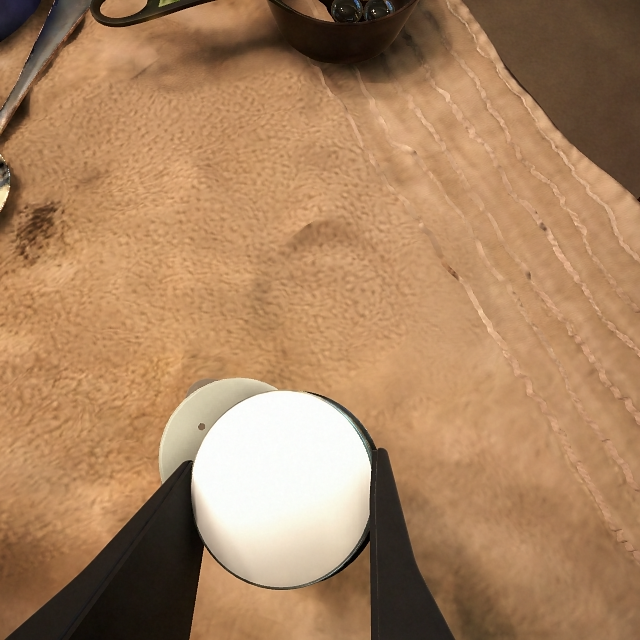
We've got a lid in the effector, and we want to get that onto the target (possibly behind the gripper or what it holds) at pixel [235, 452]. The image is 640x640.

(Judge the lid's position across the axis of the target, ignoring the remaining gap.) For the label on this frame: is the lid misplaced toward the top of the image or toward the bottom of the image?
Bottom
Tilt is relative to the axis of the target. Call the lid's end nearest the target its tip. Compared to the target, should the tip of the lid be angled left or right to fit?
Left.
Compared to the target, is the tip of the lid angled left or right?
Right.
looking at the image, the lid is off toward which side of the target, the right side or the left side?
the right side
